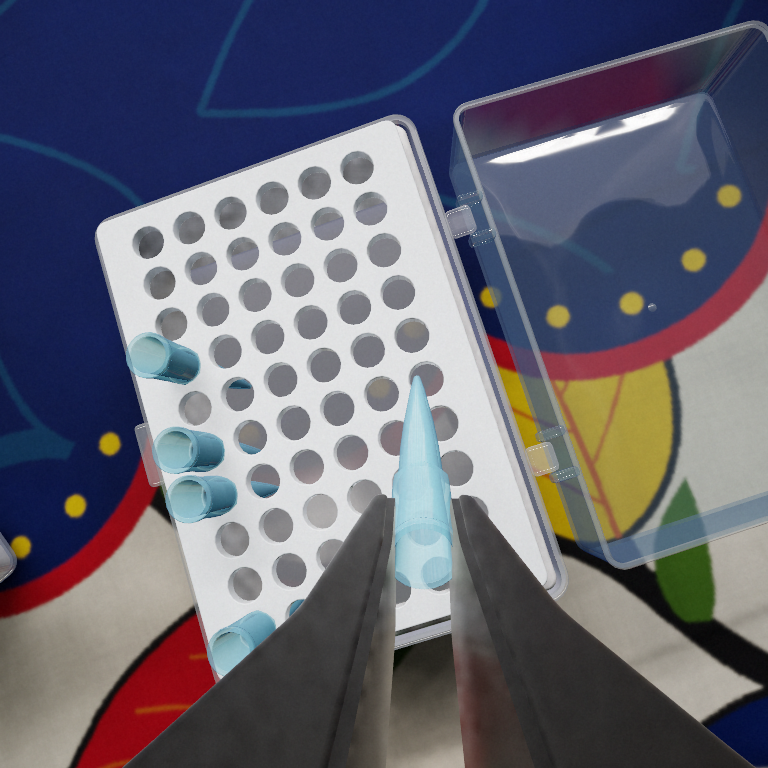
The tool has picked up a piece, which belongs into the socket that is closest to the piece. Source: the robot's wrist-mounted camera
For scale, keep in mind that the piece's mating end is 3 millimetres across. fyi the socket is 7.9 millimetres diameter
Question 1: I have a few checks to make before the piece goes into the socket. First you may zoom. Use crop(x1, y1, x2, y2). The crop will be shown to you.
crop(340, 290, 510, 460)
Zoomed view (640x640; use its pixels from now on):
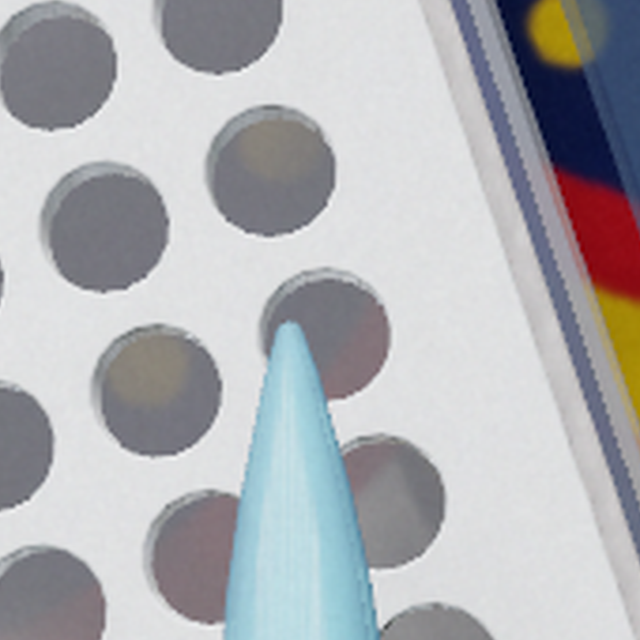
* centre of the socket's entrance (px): (324, 336)
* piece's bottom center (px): (289, 334)
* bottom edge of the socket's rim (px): (325, 402)
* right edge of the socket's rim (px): (391, 335)
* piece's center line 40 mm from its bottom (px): (300, 622)
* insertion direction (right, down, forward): [0.12, 0.10, 0.99]
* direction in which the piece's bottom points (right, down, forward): [0.03, -0.32, 0.95]
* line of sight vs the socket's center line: 7°
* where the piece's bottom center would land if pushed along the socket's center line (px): (302, 352)
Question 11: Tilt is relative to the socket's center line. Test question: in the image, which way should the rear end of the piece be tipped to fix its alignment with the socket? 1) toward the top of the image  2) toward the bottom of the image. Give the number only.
1
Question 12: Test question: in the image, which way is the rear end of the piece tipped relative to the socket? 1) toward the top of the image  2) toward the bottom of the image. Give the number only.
2
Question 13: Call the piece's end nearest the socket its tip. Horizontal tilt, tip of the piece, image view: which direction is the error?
Left
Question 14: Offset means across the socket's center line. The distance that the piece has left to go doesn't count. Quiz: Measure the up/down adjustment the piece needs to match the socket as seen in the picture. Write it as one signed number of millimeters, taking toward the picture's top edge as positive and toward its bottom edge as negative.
+0.9 mm
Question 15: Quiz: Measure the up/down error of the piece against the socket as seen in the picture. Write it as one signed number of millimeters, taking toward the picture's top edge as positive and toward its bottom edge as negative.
-0.9 mm
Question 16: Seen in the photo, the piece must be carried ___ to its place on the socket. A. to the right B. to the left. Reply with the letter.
A
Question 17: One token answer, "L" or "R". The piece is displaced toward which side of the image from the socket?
L
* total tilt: 25°
